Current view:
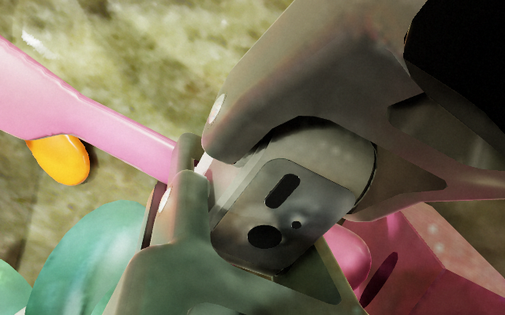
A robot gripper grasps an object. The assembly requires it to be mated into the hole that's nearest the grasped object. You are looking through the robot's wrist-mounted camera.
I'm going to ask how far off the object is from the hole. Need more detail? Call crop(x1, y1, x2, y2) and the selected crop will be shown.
crop(320, 175, 460, 315)
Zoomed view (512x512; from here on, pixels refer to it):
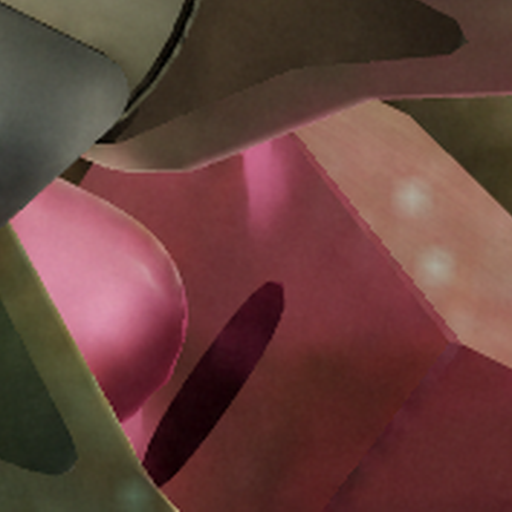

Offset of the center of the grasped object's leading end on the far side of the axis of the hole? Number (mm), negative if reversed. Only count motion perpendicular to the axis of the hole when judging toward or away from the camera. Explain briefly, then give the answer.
Leading end at (158, 388), hole at (211, 385)
Gap along the axis ≈ 8.8 mm
Pushed straight in, it lands at (248, 431)
Its miss has a component of 51.9 px toward the camera
Scale that way ≈ 6.09 px/mm
Offset = 51.9 / 6.09 = 8.5 mm
So: -8.5

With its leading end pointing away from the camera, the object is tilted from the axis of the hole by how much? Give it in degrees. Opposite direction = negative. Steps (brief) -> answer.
Leading end at (158, 388)
10 mm back along its center line: (63, 333)
If it were straight, that would be at (54, 338)
The difference has a component of 5.2 px toward the camera
At about 4.88 px/mm, that's 5.2 / 4.88 = 1.1 mm
Its rear end leans asin(1.1 / 10) = 6° that way, so its leading end points away from the camera
So: 6

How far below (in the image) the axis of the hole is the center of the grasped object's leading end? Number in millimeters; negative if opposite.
2.1
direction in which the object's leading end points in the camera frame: [0.84, 0.51, 0.18]
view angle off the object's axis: 57 degrees
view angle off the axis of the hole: 62 degrees
